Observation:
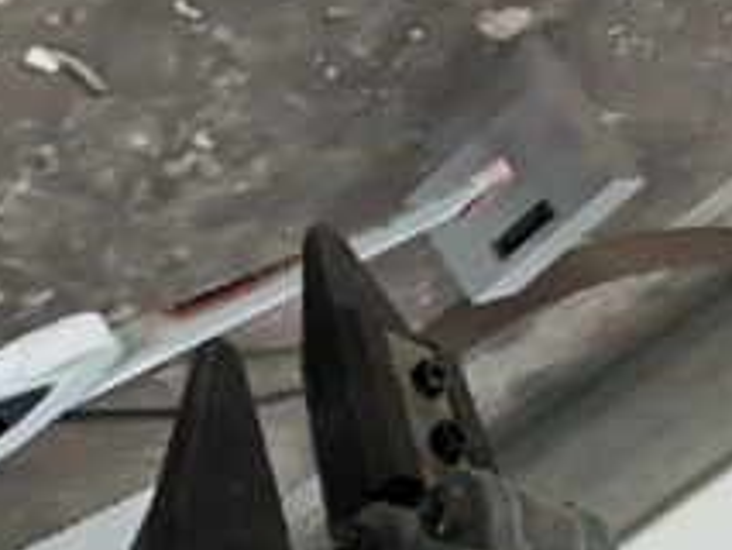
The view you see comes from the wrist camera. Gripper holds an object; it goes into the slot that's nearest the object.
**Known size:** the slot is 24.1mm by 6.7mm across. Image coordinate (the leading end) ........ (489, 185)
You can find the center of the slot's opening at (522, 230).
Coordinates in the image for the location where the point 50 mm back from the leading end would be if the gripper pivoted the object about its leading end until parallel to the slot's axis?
(414, 186)
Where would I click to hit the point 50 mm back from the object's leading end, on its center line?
(437, 209)
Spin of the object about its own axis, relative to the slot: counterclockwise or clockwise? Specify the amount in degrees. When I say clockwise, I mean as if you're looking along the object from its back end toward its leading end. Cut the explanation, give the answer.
0 degrees
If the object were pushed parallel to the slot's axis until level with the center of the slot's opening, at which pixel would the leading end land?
(530, 184)
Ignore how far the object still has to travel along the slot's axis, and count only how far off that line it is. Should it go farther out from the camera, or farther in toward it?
Farther out from the camera, 5 mm.
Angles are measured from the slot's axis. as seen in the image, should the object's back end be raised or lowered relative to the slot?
it should be raised.
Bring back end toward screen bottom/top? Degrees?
Toward screen top, 8°
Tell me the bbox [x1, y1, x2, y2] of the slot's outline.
[493, 201, 552, 259]
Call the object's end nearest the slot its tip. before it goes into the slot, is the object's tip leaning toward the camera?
no
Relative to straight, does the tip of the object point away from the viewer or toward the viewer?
away
